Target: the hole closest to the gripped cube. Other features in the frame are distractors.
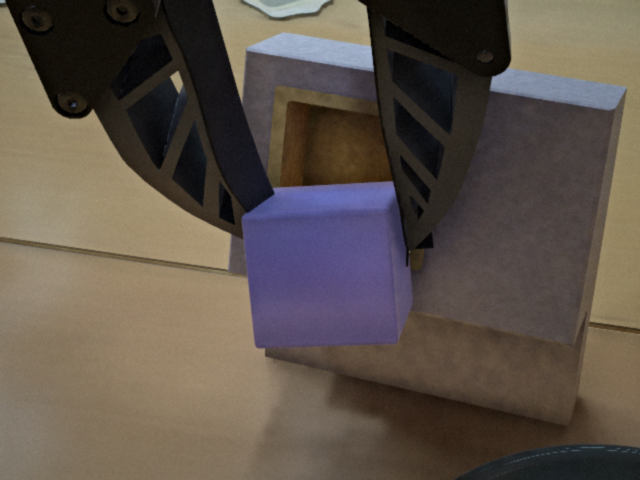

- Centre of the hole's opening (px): [348, 178]
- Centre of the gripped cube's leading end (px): [342, 246]
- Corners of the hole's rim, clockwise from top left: [287, 99], [426, 124], [409, 256], [275, 229]
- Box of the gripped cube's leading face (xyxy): [270, 179, 413, 309]
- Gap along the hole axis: 5 mm
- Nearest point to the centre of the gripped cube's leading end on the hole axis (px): [342, 183]
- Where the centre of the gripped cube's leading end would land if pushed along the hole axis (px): [348, 239]
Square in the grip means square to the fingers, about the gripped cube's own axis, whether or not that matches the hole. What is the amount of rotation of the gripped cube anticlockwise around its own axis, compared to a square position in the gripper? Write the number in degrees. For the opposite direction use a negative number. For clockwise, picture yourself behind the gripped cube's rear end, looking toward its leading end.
-1
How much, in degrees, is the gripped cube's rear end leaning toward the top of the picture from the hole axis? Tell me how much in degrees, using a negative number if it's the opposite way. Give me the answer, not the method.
3
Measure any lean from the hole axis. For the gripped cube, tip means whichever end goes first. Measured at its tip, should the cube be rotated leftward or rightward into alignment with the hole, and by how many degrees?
Rightward, 8°
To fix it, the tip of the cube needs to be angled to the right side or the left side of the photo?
It needs to be angled to the right side.
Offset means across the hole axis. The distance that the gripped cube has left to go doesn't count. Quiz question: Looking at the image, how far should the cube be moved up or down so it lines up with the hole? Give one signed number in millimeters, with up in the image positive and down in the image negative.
+14 mm
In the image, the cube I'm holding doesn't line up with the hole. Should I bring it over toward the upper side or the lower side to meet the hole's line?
upper
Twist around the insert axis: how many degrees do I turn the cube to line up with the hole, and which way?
12°, clockwise
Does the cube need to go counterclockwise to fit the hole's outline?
No
